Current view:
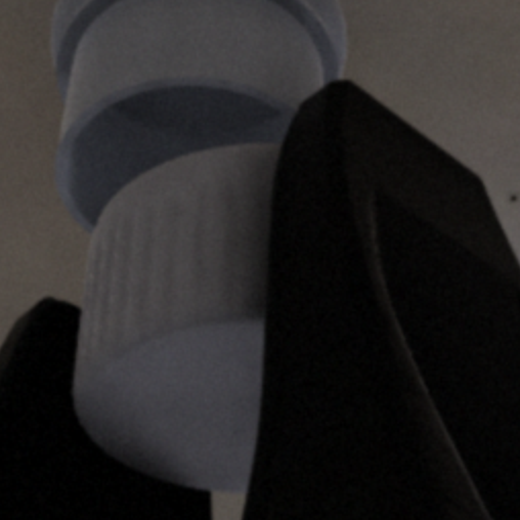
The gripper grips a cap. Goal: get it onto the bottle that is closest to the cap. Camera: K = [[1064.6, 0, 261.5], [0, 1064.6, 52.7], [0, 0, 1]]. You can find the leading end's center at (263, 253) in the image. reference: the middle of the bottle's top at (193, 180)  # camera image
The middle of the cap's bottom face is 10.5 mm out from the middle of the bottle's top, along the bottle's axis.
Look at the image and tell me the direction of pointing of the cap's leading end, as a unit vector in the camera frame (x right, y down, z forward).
[-0.01, -0.70, 0.72]
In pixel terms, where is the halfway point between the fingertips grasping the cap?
(245, 264)
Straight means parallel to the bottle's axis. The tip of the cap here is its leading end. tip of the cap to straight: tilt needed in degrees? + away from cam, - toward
+4°
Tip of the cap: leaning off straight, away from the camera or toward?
Toward
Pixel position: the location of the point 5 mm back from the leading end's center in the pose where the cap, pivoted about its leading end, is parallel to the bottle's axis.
(264, 293)
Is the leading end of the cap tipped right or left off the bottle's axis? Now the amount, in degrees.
0°
